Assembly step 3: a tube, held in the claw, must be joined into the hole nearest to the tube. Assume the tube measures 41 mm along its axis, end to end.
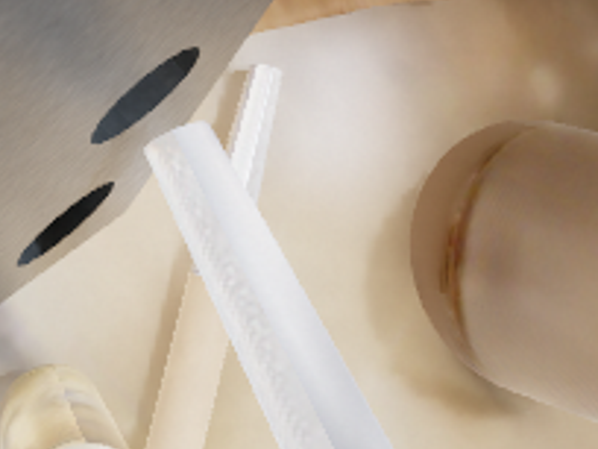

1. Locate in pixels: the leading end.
(176, 135)
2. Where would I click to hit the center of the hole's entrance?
(147, 95)
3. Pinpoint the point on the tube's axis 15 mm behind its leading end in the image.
(260, 300)
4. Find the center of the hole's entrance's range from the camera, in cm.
8.0 cm
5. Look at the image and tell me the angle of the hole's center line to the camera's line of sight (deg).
77°
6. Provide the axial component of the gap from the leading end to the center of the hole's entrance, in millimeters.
3.8 mm
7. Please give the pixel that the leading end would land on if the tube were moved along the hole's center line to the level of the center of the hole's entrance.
(146, 103)
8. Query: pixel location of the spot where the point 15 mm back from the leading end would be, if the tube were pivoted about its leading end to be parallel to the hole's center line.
(302, 271)
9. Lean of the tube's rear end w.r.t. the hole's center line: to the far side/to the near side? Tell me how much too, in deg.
Near side, 8°
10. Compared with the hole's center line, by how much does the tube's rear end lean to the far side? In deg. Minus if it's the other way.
-8
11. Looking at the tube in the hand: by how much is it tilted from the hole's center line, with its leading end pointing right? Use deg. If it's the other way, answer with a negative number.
15
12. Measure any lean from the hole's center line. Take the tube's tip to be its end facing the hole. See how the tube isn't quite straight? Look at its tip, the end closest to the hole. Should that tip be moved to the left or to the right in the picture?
Left
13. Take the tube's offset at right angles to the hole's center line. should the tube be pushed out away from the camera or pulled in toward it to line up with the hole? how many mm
pulled in toward the camera, 2.1 mm
